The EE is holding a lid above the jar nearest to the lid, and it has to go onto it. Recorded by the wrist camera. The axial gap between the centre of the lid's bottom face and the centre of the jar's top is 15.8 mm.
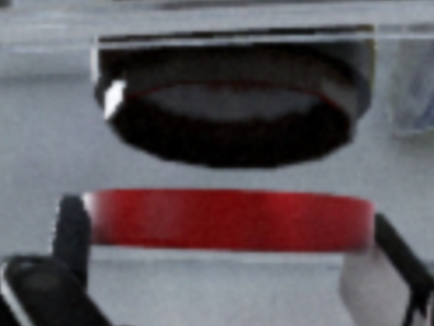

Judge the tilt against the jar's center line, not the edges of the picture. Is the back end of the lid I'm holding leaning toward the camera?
No.

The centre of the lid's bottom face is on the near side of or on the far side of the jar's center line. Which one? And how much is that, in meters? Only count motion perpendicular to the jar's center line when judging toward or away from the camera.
Hard to tell from this view: probably between 0.0070 m to the near side and 0.0030 m to the far side. I'd look again from closer, or from another side.
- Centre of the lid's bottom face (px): (228, 201)
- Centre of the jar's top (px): (231, 132)
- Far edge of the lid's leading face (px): (227, 209)
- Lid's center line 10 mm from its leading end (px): (227, 247)
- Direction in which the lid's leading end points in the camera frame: [0.06, -0.98, 0.18]
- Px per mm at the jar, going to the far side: 1.6
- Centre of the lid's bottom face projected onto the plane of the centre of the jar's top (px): (232, 133)
